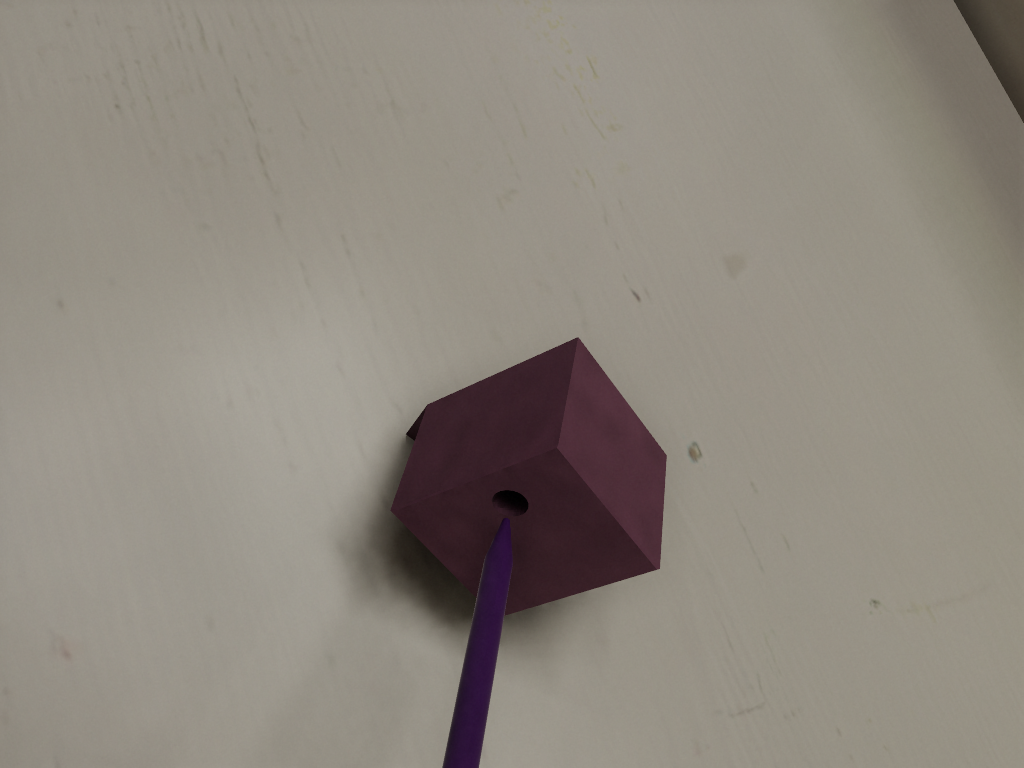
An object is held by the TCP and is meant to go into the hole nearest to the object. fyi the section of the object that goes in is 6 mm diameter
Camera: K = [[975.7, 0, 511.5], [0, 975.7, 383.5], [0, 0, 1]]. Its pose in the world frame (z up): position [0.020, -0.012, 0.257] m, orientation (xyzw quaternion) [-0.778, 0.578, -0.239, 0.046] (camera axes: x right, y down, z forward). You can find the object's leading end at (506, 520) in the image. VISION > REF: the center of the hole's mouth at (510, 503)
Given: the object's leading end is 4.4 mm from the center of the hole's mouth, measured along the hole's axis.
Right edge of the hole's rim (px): (528, 507)
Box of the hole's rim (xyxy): [491, 490, 528, 516]
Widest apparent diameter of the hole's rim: 37 px
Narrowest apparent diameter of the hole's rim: 25 px
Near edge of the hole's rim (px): (512, 490)
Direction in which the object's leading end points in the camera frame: [0.12, -0.55, 0.83]
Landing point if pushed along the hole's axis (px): (509, 505)

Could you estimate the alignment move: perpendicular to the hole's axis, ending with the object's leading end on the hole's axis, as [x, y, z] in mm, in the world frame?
[0.3, 0.2, 0.6]

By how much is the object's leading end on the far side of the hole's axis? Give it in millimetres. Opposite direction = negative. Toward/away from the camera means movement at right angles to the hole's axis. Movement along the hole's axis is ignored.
0.7

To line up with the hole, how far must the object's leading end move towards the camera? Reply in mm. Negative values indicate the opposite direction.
0.7

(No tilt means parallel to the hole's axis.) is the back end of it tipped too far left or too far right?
right

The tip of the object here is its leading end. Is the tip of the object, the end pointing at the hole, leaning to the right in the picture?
No

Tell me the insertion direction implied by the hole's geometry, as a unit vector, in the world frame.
[0.91, -0.10, -0.40]

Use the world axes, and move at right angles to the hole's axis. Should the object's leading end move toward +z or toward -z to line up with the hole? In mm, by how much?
0.6 mm +z

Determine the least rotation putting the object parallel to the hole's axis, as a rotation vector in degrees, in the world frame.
[-1, -6, 0]

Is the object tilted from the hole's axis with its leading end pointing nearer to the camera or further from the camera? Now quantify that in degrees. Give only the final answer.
6° further

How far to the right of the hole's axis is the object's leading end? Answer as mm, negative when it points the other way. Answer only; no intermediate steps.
0.0
